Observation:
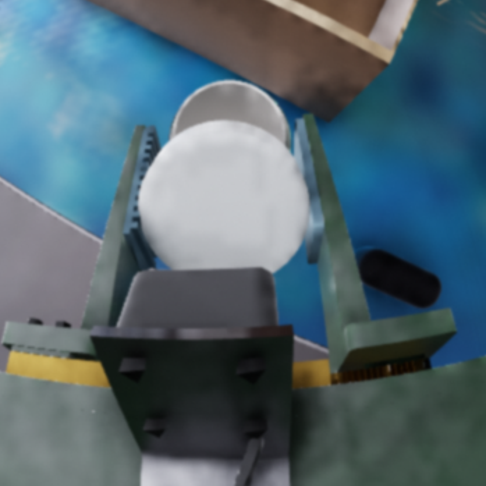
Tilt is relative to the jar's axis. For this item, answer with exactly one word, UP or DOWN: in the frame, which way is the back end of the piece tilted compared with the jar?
DOWN
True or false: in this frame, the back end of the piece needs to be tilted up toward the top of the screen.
True
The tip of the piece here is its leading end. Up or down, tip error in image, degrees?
Up 25.9°
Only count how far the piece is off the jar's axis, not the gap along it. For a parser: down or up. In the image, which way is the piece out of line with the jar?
down
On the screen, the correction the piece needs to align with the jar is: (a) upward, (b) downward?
(a) upward
